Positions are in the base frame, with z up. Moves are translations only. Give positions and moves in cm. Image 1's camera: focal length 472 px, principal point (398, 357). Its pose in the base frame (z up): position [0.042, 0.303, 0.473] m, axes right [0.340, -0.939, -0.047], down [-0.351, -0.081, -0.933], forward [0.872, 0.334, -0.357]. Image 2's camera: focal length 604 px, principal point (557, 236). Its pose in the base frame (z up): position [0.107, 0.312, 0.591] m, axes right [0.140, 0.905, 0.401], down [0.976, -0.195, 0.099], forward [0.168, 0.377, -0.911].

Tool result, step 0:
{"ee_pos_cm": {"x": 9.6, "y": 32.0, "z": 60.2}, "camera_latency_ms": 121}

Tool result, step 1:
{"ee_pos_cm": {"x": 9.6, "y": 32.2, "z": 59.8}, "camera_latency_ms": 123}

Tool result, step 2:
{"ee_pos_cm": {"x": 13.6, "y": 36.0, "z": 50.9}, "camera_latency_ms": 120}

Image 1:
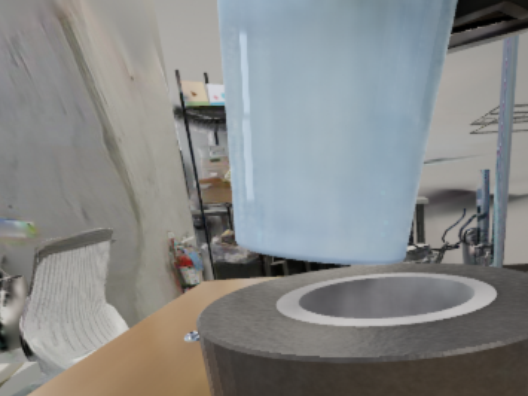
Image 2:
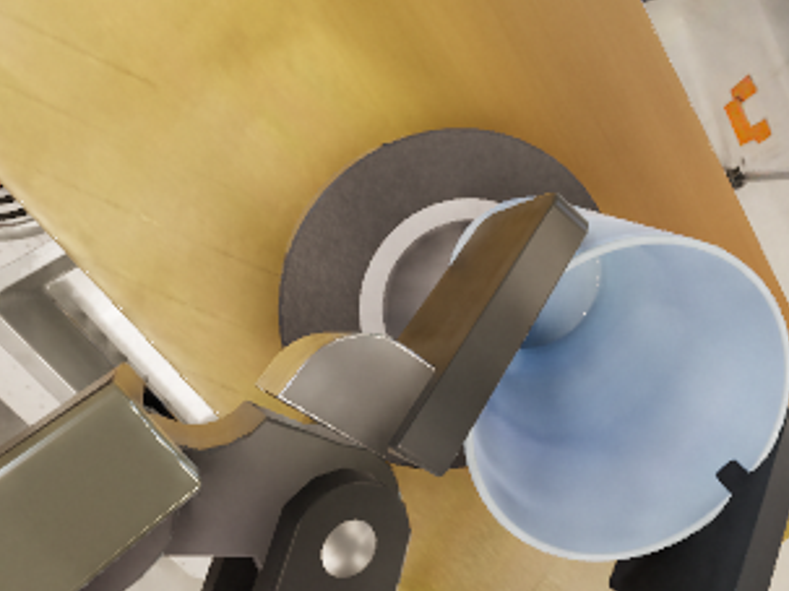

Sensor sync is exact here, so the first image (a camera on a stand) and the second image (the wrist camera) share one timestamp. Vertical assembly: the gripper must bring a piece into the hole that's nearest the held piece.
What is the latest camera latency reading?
120 ms

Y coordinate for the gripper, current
36.0

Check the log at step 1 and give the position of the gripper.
{"x": 9.6, "y": 32.2, "z": 59.8}

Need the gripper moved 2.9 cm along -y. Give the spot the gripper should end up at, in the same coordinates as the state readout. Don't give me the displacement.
{"x": 13.6, "y": 33.1, "z": 50.9}

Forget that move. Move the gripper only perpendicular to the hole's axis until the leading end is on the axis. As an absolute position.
{"x": 14.2, "y": 34.7, "z": 50.9}
